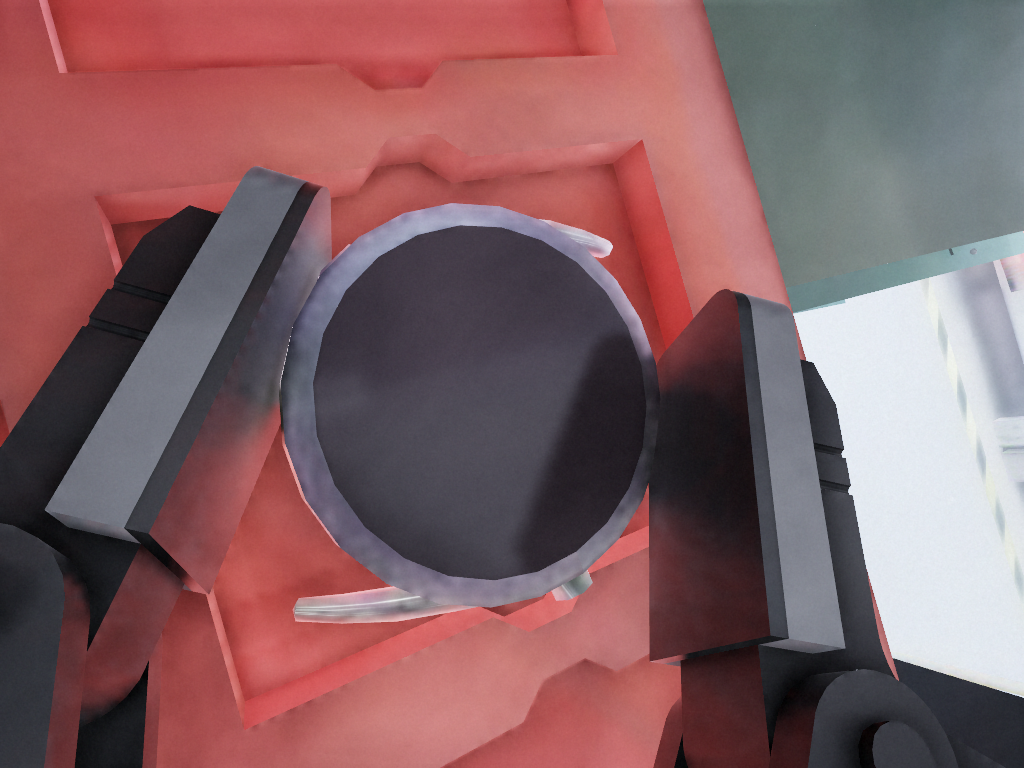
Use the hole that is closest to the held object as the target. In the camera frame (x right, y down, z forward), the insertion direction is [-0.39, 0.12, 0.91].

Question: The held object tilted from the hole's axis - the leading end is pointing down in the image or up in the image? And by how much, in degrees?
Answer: Down, 0.5 deg
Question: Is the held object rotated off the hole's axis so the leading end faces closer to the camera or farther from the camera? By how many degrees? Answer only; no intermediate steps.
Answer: Closer, 0.3 deg
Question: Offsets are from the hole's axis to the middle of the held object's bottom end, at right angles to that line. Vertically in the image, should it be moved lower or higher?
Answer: Higher
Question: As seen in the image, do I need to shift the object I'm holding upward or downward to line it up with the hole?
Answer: upward
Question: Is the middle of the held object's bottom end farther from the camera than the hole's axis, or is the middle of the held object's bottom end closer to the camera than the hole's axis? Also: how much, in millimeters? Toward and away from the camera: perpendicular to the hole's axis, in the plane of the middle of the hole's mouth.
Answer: Closer, 9.8 mm
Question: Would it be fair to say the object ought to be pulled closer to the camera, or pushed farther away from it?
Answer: pushed
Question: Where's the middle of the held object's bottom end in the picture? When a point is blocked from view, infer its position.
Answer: (468, 405)
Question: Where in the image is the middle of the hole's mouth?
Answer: (481, 377)
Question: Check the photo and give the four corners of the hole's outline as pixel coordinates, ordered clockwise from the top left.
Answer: (82, 163), (637, 116), (753, 524), (250, 763)
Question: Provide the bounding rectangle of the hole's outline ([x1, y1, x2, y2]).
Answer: [82, 116, 753, 763]
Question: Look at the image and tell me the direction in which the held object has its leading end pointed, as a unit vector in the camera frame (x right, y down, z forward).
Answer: [-0.39, 0.13, 0.91]
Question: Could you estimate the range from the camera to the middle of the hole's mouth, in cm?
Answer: 9.9 cm
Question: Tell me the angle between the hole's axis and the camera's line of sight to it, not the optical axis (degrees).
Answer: 21.6 deg
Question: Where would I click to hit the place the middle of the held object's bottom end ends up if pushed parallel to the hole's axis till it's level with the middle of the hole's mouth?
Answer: (431, 415)
